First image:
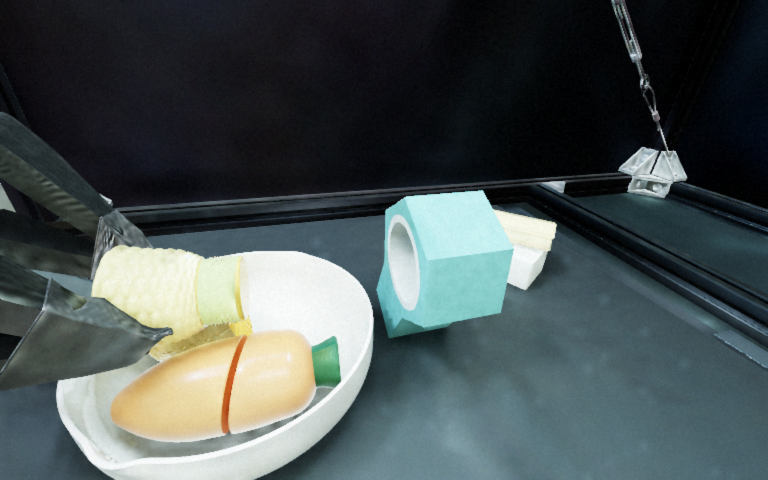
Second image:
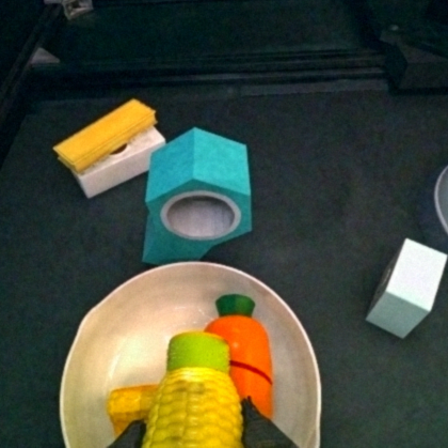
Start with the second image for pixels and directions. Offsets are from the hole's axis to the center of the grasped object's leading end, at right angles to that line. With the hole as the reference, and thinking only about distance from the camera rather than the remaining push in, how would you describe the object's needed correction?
Closer to the camera

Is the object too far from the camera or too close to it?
Too far from the camera, by 2.5 mm.

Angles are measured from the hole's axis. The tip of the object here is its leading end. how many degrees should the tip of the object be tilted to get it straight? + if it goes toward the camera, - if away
+2°
